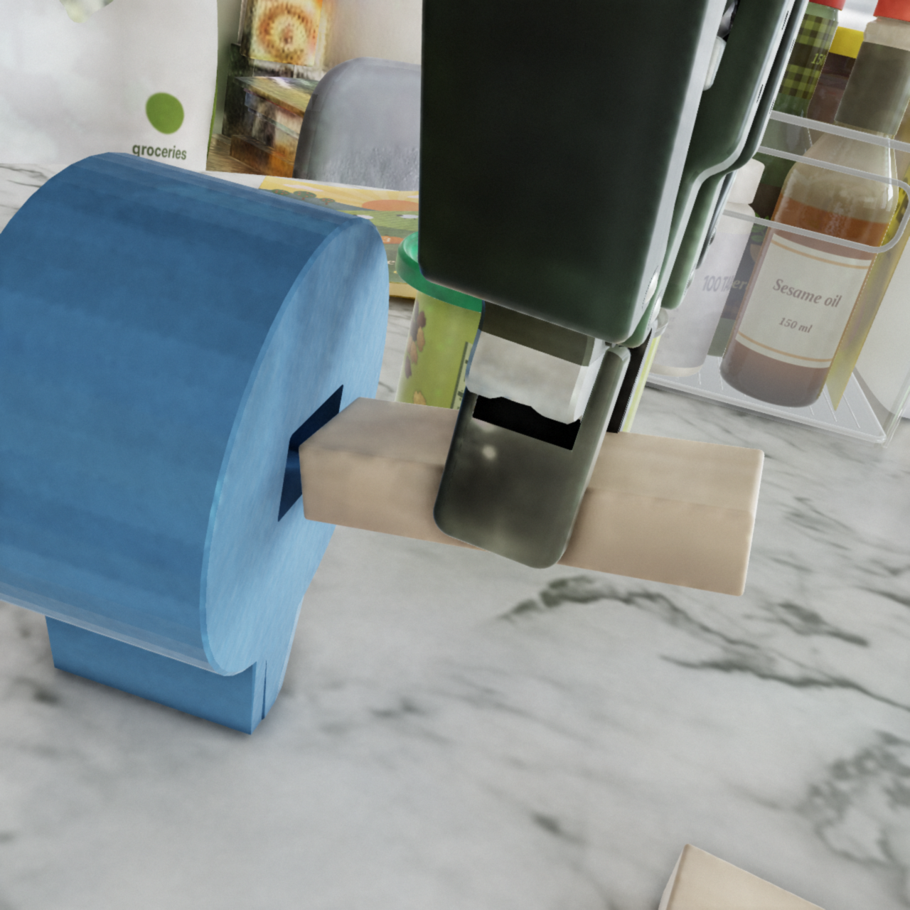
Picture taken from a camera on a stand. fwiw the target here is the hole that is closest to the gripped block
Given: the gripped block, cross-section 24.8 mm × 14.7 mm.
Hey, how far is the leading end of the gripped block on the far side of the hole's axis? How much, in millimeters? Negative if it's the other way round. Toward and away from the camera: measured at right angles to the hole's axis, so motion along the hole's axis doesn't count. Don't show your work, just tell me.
0.0
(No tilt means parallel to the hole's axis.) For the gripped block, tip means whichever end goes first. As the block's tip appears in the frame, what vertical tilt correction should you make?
Tip tilted up
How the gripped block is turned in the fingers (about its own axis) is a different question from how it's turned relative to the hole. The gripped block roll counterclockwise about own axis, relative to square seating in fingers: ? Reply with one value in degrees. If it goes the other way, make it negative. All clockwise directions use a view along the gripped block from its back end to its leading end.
7.7
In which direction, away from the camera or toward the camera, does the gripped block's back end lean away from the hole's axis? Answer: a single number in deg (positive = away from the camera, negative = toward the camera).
-11.7
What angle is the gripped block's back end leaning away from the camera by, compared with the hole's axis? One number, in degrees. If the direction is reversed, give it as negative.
-11.7
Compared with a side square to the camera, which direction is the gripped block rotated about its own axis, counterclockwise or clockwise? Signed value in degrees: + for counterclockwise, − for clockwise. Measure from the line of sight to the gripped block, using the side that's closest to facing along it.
27.7
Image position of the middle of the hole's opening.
(312, 449)
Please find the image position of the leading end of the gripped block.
(331, 455)
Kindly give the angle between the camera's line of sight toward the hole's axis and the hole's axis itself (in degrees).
75.2°
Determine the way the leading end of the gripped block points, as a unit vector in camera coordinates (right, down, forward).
[-0.94, -0.14, 0.31]
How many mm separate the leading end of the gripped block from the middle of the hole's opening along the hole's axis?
3.7 mm
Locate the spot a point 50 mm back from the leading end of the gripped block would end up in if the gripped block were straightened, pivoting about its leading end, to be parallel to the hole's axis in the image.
(592, 534)
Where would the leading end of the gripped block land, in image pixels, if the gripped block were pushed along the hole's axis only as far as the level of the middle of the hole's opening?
(312, 449)
